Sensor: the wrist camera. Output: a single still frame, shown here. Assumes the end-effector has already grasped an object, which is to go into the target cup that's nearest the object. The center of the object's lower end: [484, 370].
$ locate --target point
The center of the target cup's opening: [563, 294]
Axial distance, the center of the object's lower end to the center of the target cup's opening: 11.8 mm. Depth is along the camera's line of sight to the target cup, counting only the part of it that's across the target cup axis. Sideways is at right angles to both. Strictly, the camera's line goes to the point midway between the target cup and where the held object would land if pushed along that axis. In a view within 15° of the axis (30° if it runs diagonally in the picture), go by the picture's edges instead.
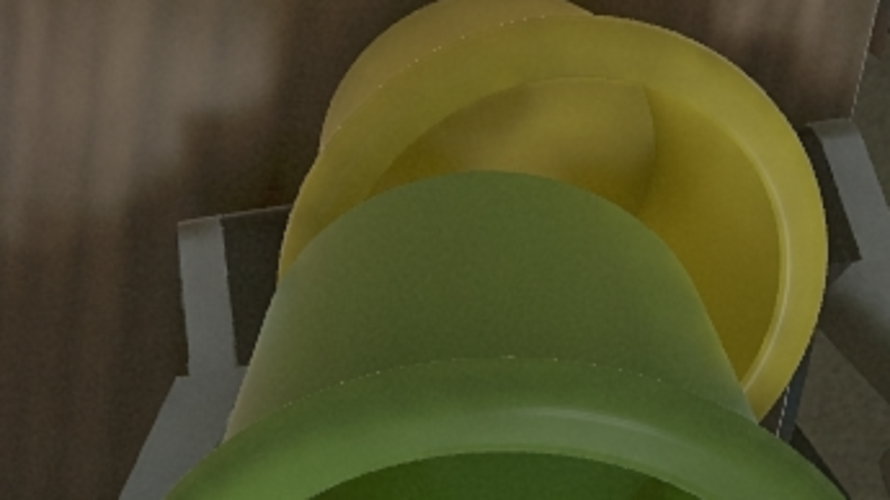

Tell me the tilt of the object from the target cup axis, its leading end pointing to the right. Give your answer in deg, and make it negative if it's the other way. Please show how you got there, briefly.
Leading end at [484, 370]
10 mm back along its center line: [488, 444]
If it were straight, that would be at [508, 436]
The difference has a component of 22.0 px to the left
At about 12.45 px/mm, that's 22.0 / 12.45 = 1.8 mm
Its tail end leans asin(1.8 / 10) = 10° that way, so its leading end points to the right
So: +10
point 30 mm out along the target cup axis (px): [662, 484]
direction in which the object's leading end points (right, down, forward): [0.02, -0.36, 0.93]
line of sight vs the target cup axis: 32 deg
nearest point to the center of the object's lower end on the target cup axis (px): [596, 357]
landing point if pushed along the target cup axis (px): [461, 305]
